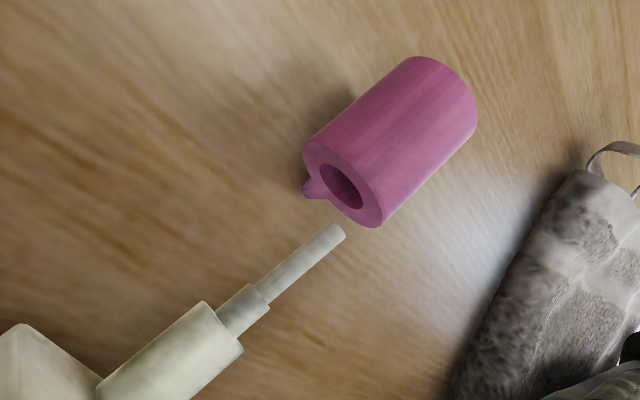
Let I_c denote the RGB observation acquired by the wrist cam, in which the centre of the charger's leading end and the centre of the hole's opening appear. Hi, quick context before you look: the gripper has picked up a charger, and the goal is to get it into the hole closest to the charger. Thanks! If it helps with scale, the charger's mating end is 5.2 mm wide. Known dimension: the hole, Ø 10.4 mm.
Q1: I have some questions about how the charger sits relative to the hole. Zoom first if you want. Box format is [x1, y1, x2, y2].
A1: [170, 80, 480, 390]
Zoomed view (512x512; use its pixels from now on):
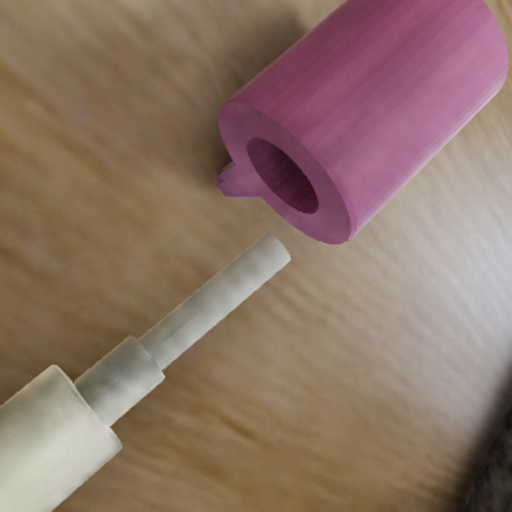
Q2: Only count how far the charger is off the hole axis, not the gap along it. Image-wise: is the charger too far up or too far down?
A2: Too far down
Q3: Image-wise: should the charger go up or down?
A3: Up
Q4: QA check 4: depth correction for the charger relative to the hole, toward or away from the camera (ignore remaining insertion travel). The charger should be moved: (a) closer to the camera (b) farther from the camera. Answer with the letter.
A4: b
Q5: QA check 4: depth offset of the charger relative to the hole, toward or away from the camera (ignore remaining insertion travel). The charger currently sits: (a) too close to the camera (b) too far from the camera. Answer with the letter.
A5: a
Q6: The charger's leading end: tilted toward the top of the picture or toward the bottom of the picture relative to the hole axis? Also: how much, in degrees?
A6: Down, 4°
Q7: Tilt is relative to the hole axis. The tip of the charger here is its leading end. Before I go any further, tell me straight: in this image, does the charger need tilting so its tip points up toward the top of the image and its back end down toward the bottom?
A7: Yes
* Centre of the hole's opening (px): x=281, y=176
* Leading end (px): x=278, y=246
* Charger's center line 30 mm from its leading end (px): x=28, y=455
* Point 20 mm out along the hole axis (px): x=138, y=307
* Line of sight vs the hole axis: 69°
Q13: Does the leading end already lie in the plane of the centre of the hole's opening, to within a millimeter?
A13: No
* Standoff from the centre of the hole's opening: 5.8 mm
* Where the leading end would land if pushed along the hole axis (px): x=316, y=209
